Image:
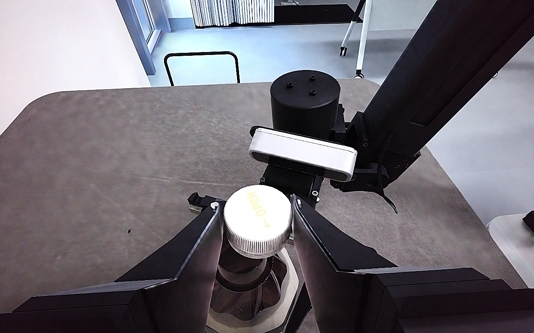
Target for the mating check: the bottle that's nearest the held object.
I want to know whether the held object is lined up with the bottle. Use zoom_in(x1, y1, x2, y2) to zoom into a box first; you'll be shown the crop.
zoom_in(150, 163, 320, 333)
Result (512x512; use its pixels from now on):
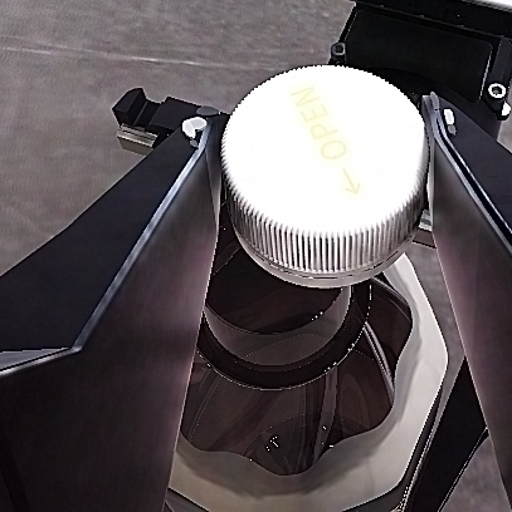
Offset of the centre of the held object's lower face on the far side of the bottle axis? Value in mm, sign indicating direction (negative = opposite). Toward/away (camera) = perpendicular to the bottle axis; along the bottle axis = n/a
6
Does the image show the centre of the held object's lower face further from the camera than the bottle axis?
yes
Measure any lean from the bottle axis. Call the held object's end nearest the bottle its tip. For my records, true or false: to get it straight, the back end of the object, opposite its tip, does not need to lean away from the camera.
True
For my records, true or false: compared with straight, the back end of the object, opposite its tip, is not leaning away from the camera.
False
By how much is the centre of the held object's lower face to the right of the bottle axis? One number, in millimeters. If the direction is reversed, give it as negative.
9
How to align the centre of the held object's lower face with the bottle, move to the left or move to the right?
left
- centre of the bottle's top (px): (271, 253)
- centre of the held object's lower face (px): (326, 197)
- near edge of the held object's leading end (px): (337, 288)
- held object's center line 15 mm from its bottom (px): (325, 140)
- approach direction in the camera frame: [-0.01, 0.67, 0.74]
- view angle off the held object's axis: 32°
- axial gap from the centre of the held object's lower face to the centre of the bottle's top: 5 mm
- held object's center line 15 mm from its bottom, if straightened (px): (324, 145)
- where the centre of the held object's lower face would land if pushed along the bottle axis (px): (327, 213)
